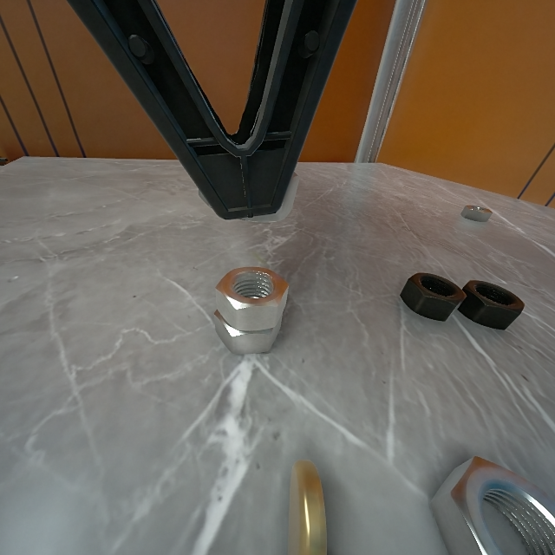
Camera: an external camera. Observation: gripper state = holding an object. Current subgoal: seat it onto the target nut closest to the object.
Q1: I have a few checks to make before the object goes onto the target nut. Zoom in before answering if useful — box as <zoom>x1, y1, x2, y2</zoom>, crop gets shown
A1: <zoom>170, 170, 340, 340</zoom>
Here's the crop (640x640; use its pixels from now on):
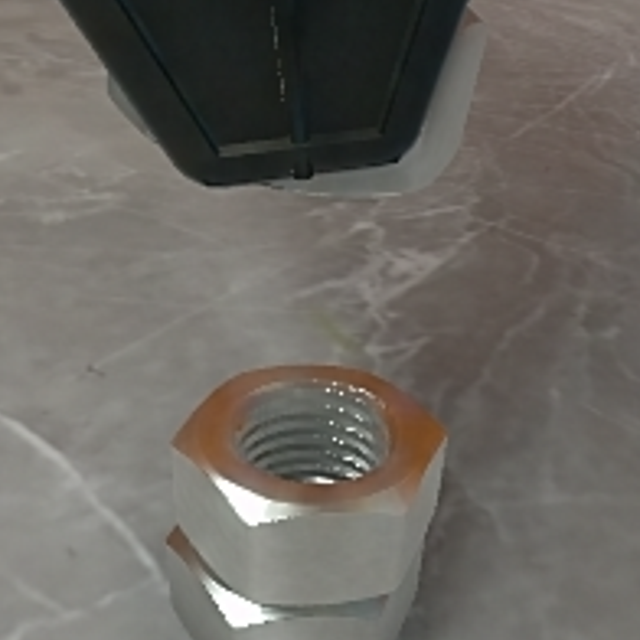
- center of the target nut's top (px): (313, 426)
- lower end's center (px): (290, 139)
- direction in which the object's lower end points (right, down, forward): [-0.21, 0.82, 0.54]
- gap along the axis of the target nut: 27.1 mm
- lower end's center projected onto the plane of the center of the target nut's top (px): (285, 423)
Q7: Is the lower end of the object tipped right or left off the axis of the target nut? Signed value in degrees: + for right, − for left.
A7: -7
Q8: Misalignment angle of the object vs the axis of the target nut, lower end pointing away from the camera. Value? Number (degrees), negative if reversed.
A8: -1
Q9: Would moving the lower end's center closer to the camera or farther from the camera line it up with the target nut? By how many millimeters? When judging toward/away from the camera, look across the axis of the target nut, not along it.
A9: 0.3 mm closer
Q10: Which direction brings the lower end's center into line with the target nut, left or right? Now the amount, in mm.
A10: 2.6 mm right
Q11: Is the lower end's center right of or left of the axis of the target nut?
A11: left
